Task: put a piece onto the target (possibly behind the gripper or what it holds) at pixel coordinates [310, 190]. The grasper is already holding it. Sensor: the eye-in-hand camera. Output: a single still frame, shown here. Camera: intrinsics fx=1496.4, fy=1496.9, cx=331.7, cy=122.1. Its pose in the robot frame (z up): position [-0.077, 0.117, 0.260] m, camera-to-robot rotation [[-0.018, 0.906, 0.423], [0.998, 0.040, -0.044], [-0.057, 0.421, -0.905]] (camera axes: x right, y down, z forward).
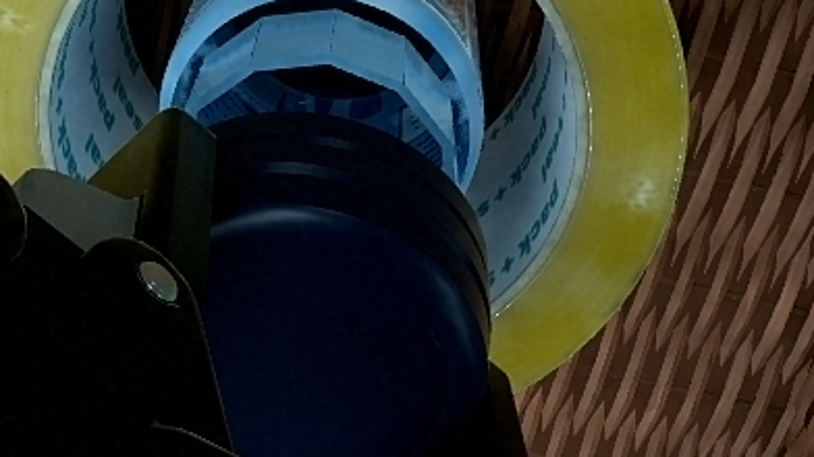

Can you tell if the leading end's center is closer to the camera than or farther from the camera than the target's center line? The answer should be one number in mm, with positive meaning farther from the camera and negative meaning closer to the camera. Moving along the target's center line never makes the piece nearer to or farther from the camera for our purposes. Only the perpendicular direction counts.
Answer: 0
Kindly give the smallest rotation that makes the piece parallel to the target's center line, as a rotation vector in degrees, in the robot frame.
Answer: [-1, -8, 0]
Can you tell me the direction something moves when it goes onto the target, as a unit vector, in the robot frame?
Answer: [0.00, 0.00, -1.00]
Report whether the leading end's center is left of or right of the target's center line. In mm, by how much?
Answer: 0 mm
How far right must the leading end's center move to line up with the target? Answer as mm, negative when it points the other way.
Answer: 0
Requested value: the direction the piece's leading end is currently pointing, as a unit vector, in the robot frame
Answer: [-0.13, 0.02, -0.99]
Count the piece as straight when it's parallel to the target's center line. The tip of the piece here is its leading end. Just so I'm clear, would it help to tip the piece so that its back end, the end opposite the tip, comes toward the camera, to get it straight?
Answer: Yes
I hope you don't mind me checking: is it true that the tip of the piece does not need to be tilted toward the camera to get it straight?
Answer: Yes
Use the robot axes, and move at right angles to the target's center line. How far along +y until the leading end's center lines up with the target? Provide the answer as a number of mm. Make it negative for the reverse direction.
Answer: 0
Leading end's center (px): [301, 265]
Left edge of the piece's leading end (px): [117, 237]
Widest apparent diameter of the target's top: 294 px
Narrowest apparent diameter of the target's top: 259 px
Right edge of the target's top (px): [458, 213]
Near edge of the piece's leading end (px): [324, 110]
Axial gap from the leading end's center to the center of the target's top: 19 mm
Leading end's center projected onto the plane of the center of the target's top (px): [312, 192]
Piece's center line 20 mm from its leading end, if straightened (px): [287, 358]
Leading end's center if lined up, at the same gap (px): [299, 264]
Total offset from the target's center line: 0 mm
